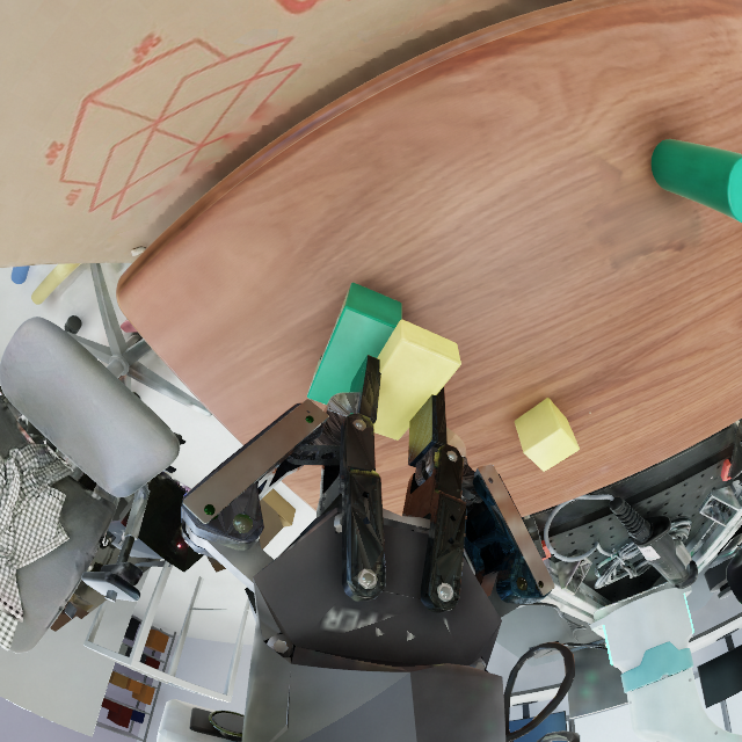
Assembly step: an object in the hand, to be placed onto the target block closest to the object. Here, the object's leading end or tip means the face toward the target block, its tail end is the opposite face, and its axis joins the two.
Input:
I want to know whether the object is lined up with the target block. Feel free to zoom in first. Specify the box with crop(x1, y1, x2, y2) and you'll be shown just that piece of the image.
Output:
crop(250, 220, 590, 560)
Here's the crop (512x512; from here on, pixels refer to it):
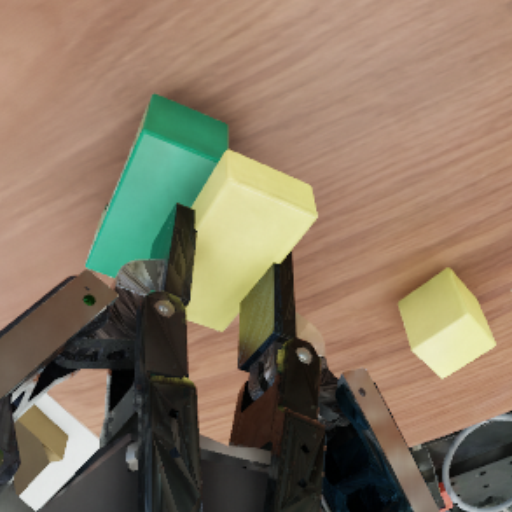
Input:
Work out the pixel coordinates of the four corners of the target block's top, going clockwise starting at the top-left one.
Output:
(142, 128), (230, 165), (157, 295), (82, 267)
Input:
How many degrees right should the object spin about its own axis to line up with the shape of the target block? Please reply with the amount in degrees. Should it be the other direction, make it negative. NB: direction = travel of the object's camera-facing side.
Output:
-1
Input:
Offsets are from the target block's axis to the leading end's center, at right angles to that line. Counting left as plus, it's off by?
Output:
-25 mm
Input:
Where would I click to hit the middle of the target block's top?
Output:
(150, 220)
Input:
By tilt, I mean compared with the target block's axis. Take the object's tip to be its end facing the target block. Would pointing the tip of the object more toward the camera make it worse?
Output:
Yes
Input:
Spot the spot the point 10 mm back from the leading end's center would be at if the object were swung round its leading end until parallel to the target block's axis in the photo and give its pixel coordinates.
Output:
(224, 252)
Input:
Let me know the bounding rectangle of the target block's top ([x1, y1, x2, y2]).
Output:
[82, 128, 230, 295]
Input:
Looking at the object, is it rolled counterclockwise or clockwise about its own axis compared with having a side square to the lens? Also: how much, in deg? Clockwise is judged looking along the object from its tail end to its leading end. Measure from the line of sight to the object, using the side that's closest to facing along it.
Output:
clockwise, 25°
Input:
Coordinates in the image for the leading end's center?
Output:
(224, 233)
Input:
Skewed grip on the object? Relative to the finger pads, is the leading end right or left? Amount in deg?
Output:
0°
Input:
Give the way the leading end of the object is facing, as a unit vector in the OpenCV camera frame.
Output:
[0.09, -0.67, 0.74]
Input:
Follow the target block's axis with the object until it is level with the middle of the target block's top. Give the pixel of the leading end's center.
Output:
(225, 223)
